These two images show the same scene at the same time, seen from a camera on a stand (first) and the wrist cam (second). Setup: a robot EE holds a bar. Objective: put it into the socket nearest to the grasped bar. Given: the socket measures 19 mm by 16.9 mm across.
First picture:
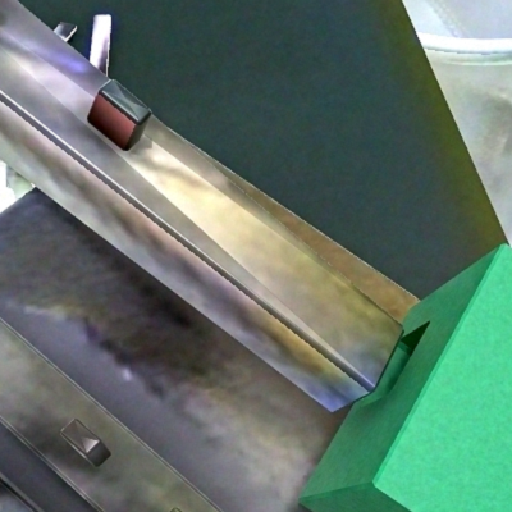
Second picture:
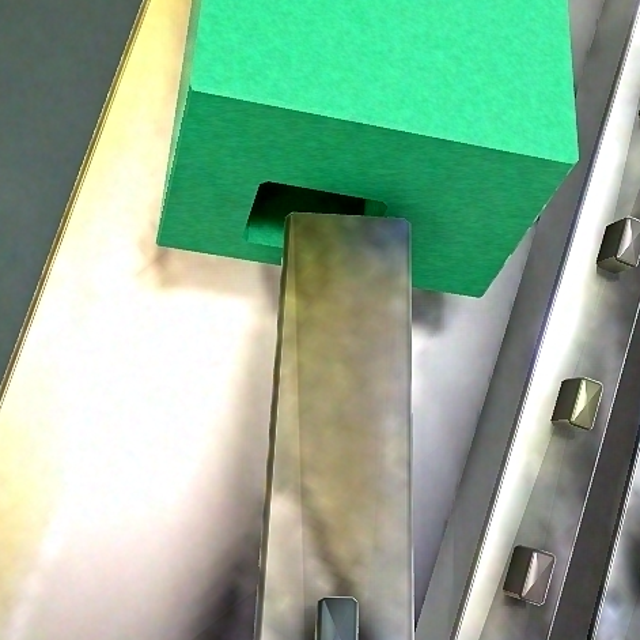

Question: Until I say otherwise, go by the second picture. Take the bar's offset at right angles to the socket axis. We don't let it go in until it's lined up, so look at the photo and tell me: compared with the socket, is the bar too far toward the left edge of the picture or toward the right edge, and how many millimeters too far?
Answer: Toward the right edge, 5.0 mm

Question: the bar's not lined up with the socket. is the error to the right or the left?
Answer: to the right

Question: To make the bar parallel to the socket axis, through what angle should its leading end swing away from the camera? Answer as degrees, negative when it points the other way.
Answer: -6

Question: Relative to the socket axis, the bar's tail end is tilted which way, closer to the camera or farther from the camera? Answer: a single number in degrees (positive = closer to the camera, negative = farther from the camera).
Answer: 6

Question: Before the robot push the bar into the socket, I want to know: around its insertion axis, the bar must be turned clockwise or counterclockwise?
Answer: Clockwise

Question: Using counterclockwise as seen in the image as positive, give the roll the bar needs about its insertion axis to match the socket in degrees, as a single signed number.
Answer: -11

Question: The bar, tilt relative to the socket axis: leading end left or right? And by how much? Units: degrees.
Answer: 1° left

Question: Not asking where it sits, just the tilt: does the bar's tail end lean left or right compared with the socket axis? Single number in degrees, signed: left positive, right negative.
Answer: -1

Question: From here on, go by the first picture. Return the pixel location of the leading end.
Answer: [370, 372]

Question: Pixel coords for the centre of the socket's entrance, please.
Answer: [393, 365]

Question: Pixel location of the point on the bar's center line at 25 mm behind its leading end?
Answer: [274, 294]

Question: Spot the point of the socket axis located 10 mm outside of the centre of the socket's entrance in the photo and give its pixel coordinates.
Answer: [355, 337]

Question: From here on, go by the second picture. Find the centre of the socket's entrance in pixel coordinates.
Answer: [313, 222]

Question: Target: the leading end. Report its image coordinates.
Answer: [345, 244]

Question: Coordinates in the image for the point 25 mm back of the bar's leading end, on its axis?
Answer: [340, 390]

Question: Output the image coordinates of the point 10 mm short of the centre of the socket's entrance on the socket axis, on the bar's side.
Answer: [309, 280]

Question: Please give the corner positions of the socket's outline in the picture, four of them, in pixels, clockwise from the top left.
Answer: [260, 179], [390, 203], [361, 260], [240, 240]

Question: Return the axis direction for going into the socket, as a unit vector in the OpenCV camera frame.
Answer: [0.01, -0.85, 0.53]

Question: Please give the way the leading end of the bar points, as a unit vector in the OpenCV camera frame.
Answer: [-0.01, -0.79, 0.61]

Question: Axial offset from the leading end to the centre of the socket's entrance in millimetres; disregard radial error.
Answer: 3.7 mm

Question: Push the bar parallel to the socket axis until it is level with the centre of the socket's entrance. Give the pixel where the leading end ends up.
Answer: [347, 223]

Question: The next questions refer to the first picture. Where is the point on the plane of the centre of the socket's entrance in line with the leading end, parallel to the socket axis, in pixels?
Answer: [385, 382]
